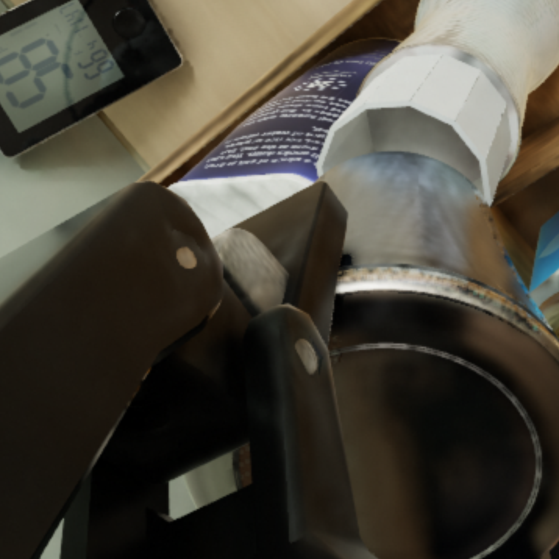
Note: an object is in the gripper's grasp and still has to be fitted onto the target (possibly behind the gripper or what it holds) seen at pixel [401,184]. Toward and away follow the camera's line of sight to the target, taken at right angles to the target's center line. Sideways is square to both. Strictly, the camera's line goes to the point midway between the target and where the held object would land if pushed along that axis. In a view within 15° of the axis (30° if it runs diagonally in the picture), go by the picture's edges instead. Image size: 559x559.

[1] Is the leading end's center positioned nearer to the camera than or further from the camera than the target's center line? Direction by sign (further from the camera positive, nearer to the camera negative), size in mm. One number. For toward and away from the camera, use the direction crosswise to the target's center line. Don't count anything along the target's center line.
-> 11.2

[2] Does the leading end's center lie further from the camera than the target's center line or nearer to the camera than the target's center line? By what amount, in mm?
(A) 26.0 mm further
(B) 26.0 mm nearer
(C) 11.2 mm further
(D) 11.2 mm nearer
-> C

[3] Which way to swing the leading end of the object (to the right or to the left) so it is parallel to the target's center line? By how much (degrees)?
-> right, 13°
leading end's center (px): [393, 245]
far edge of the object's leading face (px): [352, 324]
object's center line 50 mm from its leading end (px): [388, 410]
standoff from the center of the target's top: 6.4 mm
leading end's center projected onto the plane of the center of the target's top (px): [400, 230]
